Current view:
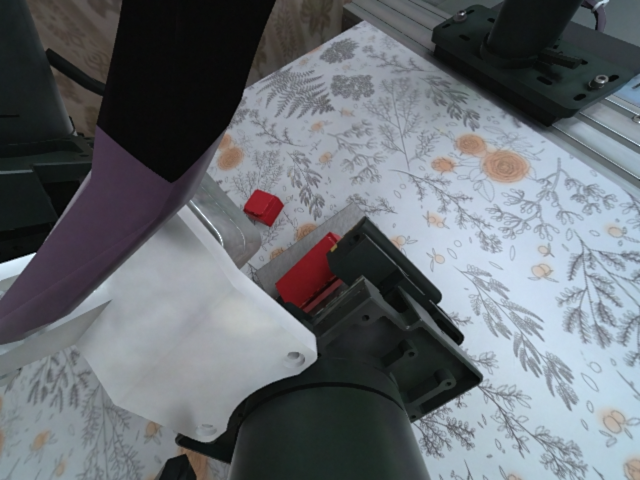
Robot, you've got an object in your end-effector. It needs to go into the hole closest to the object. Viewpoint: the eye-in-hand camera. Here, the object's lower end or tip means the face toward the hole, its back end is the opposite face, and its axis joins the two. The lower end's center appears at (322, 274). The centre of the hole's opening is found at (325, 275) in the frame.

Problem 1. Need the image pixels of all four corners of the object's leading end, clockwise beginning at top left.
(287, 282), (339, 235), (363, 264), (306, 313)
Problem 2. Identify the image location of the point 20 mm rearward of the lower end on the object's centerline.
(311, 274)
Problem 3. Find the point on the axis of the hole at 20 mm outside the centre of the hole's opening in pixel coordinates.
(321, 270)
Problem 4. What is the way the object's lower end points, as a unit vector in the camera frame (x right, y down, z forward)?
[0.44, 0.14, 0.89]
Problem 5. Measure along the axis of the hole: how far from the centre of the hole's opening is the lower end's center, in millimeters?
Hard to tell at this size: roughly 8 to 28 mm. A closer look would help.
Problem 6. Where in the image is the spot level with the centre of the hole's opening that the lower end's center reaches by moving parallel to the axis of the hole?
(325, 277)
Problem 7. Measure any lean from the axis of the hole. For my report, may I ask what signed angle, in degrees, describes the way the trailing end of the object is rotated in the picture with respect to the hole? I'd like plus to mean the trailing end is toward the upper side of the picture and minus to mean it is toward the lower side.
-11°
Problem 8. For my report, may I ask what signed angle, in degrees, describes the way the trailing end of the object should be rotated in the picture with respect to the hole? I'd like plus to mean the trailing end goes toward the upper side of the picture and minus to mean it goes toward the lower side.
+11°
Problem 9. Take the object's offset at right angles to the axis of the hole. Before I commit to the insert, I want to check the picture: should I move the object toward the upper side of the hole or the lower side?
Move it toward the upper side in the picture.
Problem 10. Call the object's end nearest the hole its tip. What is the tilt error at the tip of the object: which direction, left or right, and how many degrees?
Right, 14°
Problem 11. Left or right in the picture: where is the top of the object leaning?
Left
